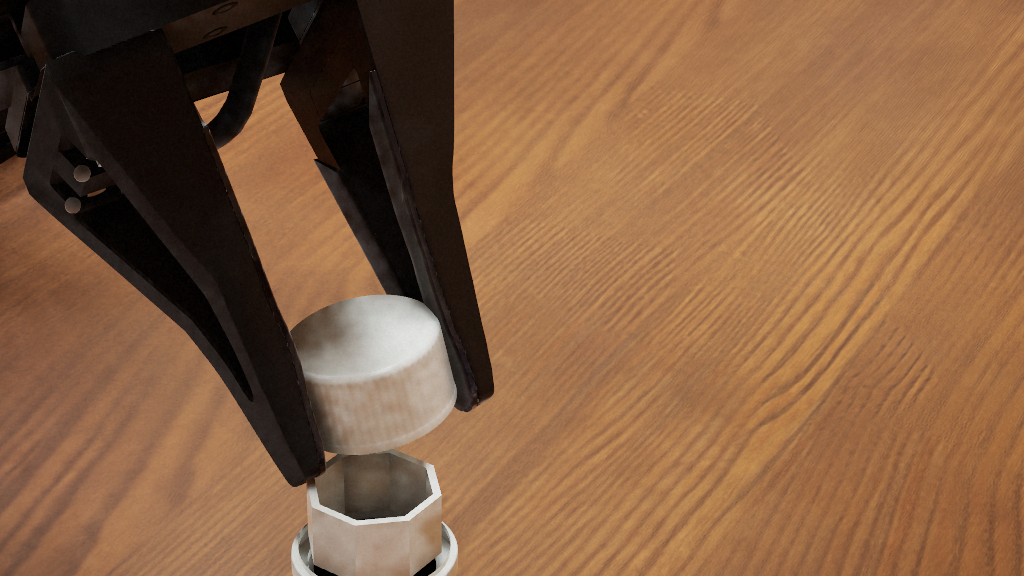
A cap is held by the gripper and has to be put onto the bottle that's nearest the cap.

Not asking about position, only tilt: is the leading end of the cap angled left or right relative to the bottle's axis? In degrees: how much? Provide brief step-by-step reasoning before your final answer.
Leading end at (376, 407)
10 mm back along its center line: (365, 361)
If it were straight, that would be at (375, 360)
The difference has a component of 10.3 px left
At about 5.61 px/mm, that's 10.3 / 5.61 = 1.8 mm
Its top leans asin(1.8 / 10) = 10° that way, so its leading end points right
=> Right, 10°

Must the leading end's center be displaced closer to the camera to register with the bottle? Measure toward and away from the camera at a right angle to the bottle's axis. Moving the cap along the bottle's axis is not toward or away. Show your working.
Leading end at (376, 407), bottle at (373, 485)
Gap along the axis ≈ 6.2 mm
Pushed straight on, it lands at (376, 436)
Its miss has a component of 49.4 px farther from the camera
Scale that way ≈ 3.12 px/mm
Offset = 49.4 / 3.12 = 15.8 mm
=> Yes
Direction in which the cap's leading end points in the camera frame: [0.17, 0.85, 0.50]
